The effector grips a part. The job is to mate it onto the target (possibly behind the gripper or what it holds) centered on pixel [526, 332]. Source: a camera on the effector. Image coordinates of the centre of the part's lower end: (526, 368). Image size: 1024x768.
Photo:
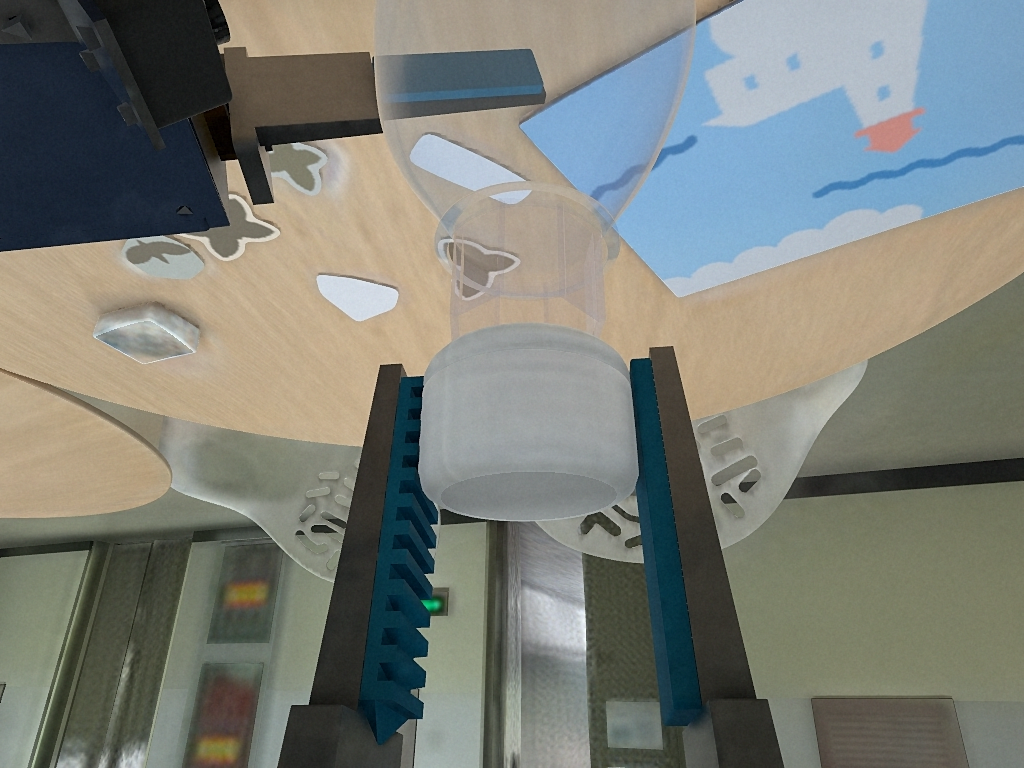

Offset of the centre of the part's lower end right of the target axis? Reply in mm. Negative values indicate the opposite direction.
0.0
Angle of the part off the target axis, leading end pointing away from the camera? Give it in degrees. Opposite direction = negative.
+0.7
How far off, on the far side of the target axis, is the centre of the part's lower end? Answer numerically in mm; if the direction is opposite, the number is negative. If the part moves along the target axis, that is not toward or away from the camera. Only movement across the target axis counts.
-2.0
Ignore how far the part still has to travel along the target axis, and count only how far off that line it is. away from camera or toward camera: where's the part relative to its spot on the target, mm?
toward camera, 2.0 mm
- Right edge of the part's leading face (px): (623, 366)
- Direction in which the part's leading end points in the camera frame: [-0.01, -0.90, 0.43]
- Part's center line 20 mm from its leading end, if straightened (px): (525, 487)
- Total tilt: 1.3 degrees
